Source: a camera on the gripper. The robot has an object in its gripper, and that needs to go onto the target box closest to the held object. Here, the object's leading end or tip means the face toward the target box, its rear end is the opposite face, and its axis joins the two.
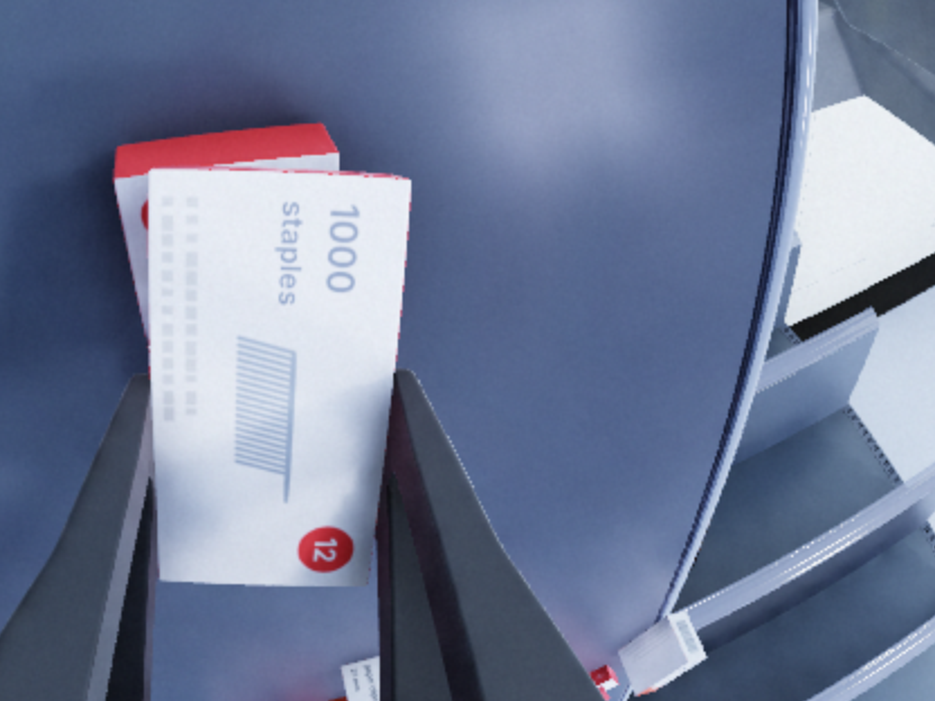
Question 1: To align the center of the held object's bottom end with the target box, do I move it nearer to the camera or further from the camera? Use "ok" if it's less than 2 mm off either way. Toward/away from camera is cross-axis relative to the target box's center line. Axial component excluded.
Further
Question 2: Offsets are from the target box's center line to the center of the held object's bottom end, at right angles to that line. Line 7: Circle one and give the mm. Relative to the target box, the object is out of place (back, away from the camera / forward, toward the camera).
Forward, toward the camera, 3 mm
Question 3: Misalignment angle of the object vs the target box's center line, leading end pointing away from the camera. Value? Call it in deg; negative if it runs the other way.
26
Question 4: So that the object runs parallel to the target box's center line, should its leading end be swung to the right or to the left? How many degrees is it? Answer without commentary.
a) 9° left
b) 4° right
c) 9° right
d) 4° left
d
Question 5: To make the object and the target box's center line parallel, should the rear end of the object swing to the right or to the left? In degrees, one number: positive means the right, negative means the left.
4
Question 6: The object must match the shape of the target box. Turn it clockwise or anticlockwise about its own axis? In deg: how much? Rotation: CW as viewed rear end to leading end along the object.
6° anticlockwise
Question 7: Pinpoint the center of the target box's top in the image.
(241, 325)
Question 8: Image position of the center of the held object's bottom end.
(270, 374)
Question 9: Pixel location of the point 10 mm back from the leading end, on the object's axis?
(271, 396)
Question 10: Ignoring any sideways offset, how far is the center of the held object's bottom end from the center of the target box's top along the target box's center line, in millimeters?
17 mm
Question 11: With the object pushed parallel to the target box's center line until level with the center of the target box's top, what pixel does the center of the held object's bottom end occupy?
(256, 309)
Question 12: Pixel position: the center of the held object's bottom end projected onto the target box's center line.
(253, 390)
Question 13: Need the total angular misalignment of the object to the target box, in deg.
26
